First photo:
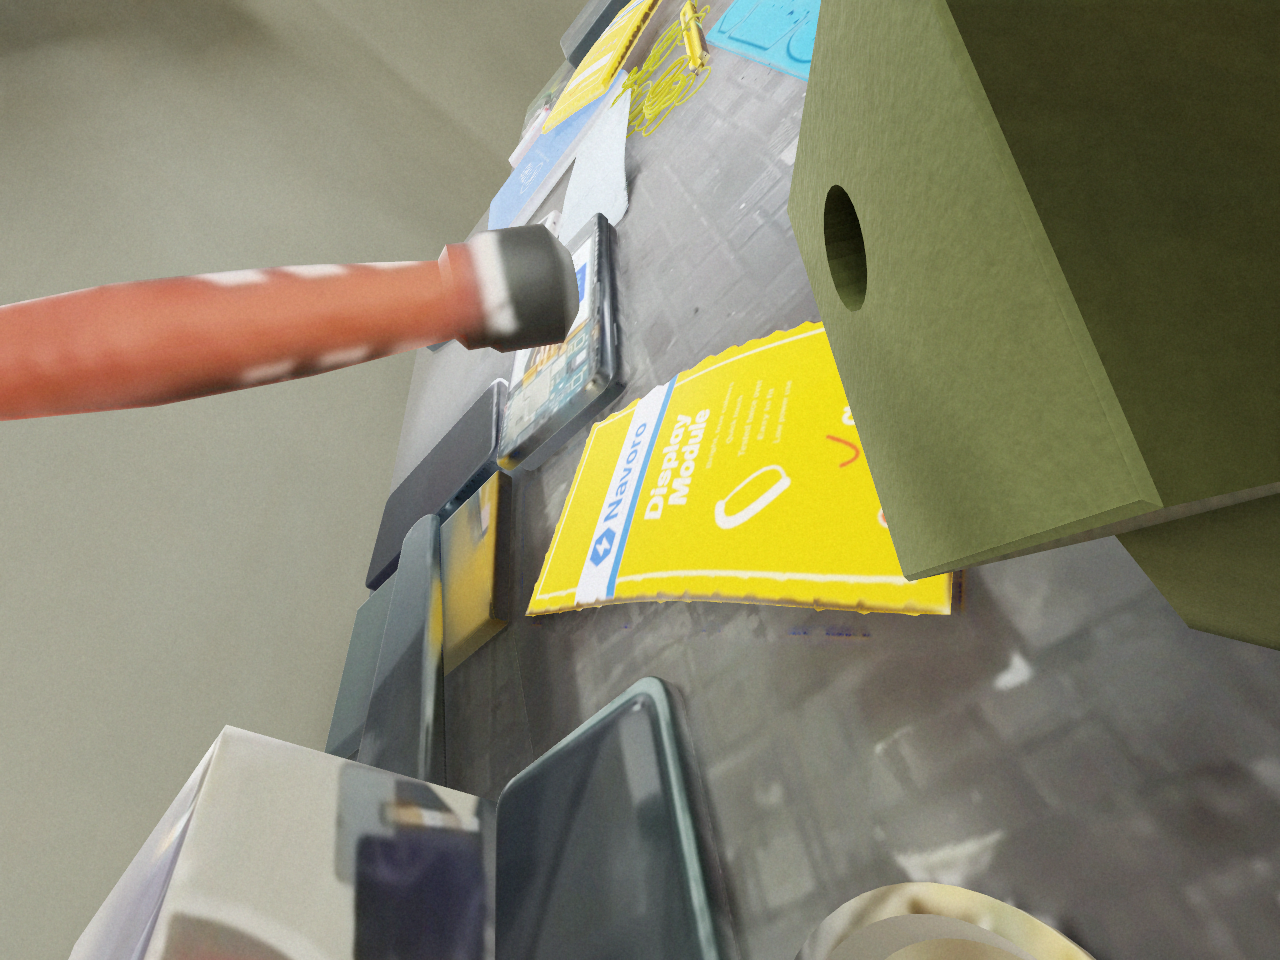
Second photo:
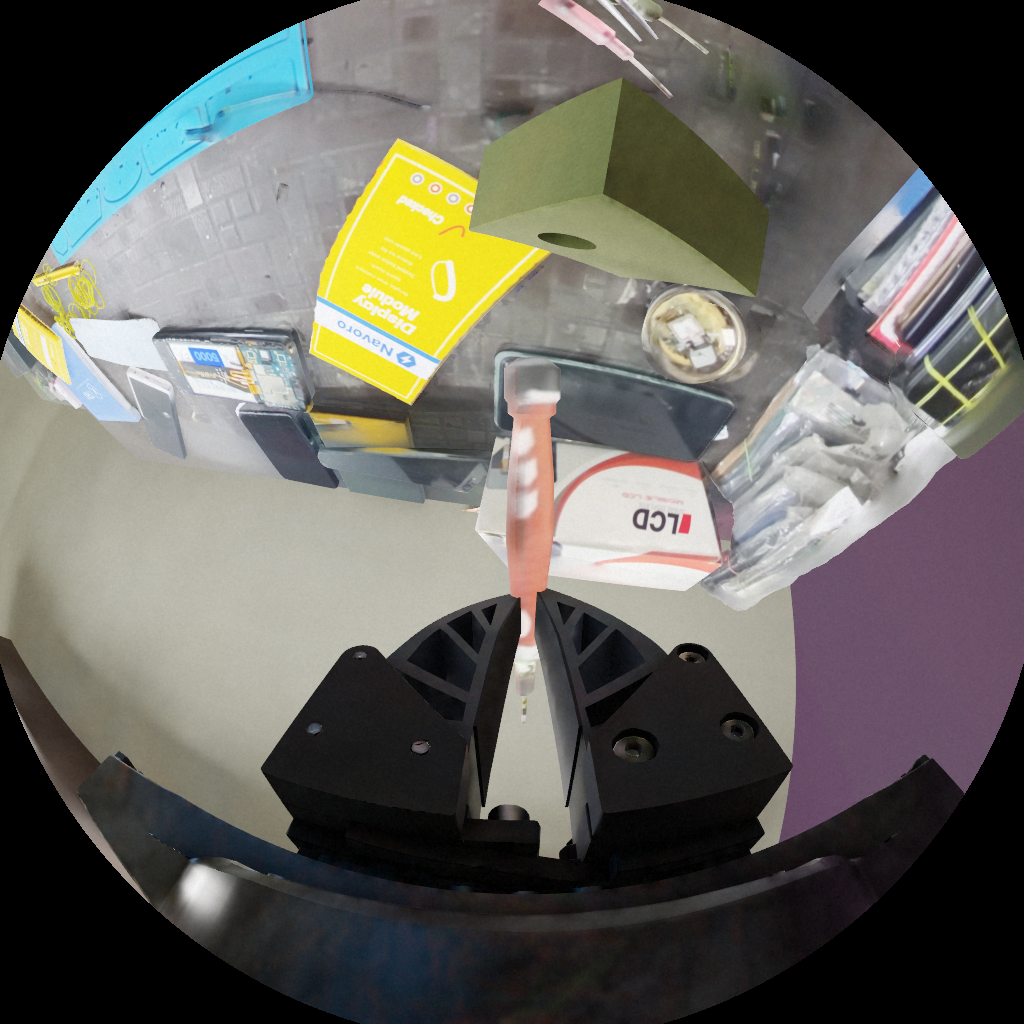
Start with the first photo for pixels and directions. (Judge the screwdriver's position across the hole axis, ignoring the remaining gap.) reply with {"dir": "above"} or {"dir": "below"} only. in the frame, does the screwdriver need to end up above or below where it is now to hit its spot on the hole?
{"dir": "below"}

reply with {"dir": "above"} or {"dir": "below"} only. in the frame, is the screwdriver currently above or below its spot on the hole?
{"dir": "above"}

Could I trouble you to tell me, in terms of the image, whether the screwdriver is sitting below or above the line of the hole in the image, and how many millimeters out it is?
Above, 5 mm

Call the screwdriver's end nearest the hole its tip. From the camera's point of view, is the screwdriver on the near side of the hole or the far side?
The far side.

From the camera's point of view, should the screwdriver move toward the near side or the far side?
Toward the near side.

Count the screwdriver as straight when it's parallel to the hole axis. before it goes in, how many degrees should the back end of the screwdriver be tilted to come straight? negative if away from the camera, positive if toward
-13°

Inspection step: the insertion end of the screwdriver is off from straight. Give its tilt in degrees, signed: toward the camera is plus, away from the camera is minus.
-13°

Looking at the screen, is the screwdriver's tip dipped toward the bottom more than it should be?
Yes

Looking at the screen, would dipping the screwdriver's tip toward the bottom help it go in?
No

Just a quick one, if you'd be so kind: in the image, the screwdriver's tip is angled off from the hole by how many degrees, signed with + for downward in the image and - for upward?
+6°
